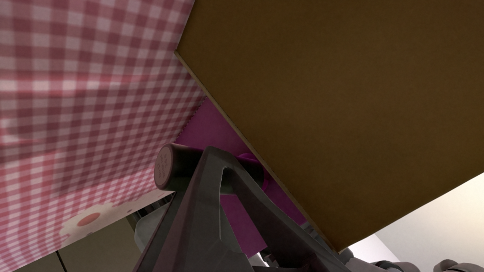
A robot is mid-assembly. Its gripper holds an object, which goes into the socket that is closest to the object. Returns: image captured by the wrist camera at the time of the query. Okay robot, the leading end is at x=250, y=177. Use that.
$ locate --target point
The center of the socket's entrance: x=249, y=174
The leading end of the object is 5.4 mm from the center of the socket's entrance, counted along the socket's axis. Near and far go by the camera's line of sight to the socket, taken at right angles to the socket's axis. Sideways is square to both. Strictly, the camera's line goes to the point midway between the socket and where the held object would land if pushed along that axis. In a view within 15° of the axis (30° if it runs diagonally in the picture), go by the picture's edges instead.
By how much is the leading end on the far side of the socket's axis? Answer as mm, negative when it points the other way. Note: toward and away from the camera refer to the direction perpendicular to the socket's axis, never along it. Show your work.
Leading end at x=250, y=177, socket at x=249, y=174
Gap along the axis ≈ 5.4 mm
Pushed straight in, it lands at x=255, y=175
Its miss has a component of 4.9 px closer to the camera
Scale that way ≈ 1.35 px/mm
Offset = 4.9 / 1.35 = 3.6 mm
=> -3.6
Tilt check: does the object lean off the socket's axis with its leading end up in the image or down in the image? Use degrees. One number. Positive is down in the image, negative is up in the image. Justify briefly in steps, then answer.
Leading end at x=250, y=177
50 mm back along its center line: x=169, y=166
If it were straight, that would be at x=186, y=212
The difference has a component of 49.5 px up in the image
At about 2.34 px/mm, that's 49.5 / 2.34 = 21.2 mm
Its tail end leans asin(21.2 / 50) = 25° that way, so its leading end points down in the image
=> 25
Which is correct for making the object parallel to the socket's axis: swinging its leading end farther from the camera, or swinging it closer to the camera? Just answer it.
farther
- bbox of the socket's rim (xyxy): [232, 153, 268, 195]
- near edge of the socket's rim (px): x=265, y=165
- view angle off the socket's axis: 36°
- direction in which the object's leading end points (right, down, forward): [0.75, 0.21, 0.63]
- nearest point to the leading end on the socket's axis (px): x=244, y=176
